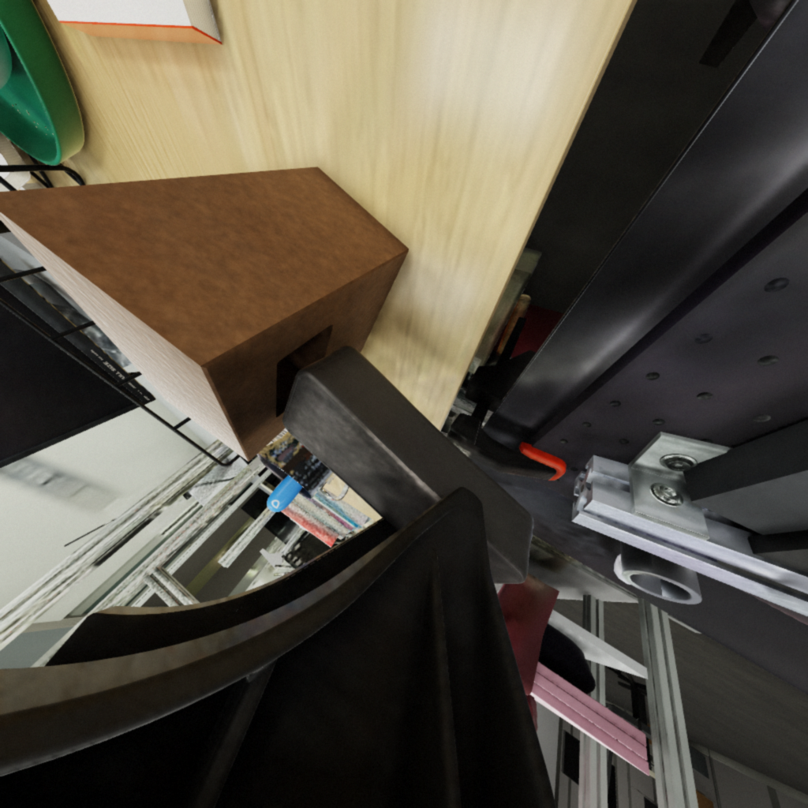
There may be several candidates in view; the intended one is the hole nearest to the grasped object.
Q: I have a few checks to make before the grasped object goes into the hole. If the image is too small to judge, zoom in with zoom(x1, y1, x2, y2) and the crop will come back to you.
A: zoom(200, 320, 530, 650)
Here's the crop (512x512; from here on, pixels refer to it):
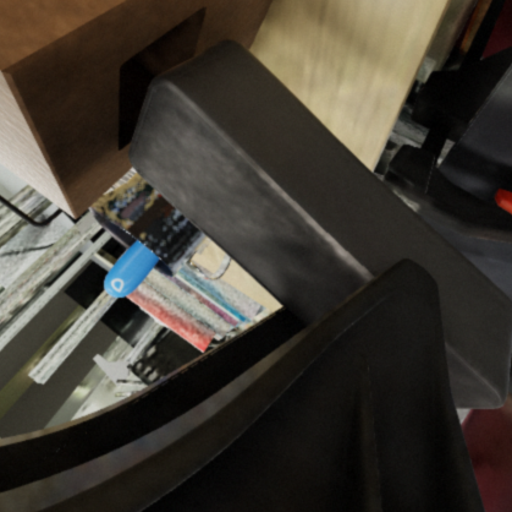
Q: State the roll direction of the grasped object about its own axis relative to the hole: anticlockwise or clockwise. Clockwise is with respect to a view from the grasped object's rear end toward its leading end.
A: Clockwise
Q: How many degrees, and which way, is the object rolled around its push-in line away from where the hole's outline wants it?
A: 10° clockwise.
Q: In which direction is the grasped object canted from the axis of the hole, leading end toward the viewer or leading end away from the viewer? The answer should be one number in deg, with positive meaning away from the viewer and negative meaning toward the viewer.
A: 3
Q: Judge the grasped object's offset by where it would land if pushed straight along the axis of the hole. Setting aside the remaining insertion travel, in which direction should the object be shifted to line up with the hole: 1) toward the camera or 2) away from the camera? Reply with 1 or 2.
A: 1
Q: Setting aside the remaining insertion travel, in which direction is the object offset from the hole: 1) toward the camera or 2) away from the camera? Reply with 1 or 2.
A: 2
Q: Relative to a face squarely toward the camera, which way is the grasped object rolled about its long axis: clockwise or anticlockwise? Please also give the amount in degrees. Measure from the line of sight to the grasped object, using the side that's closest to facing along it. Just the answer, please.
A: Clockwise, 34 deg
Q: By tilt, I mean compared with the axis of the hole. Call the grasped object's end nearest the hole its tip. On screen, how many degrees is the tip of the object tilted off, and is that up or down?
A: 5°, up
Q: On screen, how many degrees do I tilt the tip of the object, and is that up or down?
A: 5°, down
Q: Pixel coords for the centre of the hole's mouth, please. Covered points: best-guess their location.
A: (158,87)
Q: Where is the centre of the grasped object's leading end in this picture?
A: (170,97)
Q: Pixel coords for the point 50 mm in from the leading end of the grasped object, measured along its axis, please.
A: (283,204)
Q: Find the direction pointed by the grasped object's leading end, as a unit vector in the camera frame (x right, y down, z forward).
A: [-0.72, -0.69, -0.02]
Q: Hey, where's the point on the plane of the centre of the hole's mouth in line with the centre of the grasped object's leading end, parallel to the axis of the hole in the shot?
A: (160,89)
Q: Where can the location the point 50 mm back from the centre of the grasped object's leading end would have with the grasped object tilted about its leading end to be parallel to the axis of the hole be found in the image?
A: (290,193)
